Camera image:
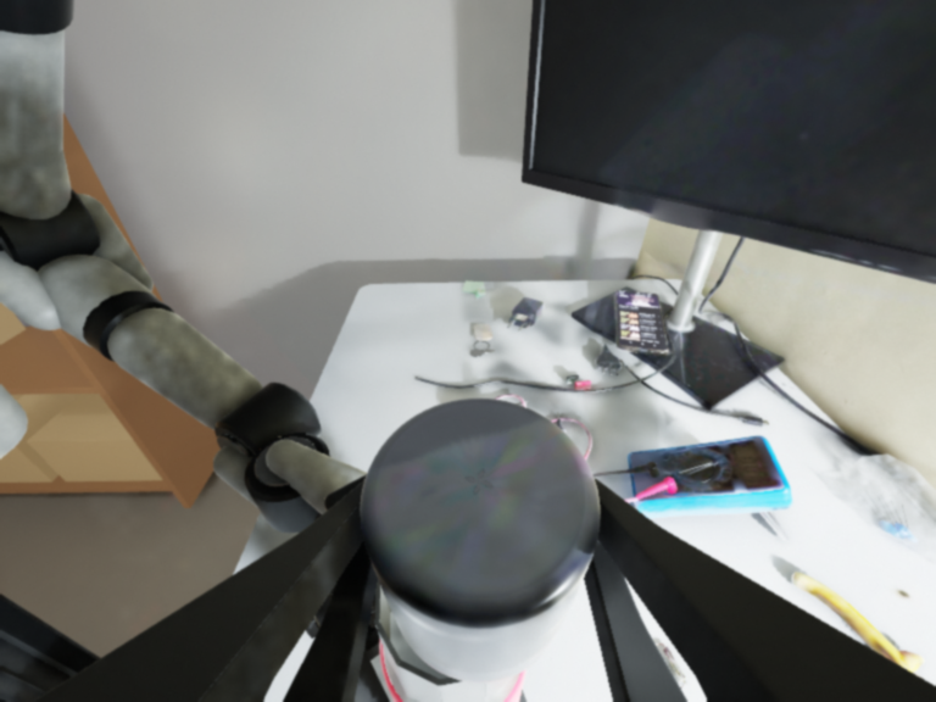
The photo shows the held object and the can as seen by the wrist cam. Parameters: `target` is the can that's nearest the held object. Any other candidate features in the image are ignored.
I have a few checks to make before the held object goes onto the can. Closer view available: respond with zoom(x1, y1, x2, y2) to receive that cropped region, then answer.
zoom(280, 352, 630, 702)
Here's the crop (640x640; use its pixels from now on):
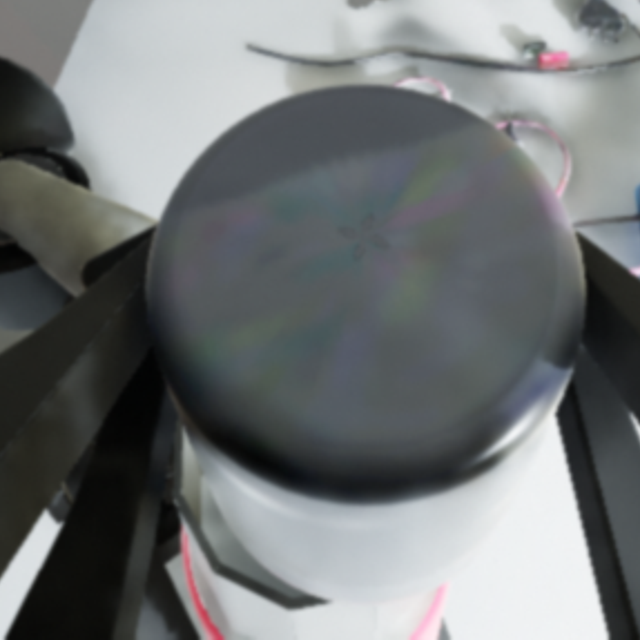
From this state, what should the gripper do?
Swing the held object's top 6° away from the camera, pivoting on its leading end. Move the held object 8 mm left and 2 mm toward the camera. Then slide it straight on.
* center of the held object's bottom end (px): (363,396)
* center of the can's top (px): (314,429)
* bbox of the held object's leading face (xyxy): [200, 246, 527, 604]
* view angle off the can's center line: 23°
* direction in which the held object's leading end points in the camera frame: [0.02, 0.74, 0.67]
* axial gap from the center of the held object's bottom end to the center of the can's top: 5 mm
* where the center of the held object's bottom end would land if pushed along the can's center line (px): (363,411)
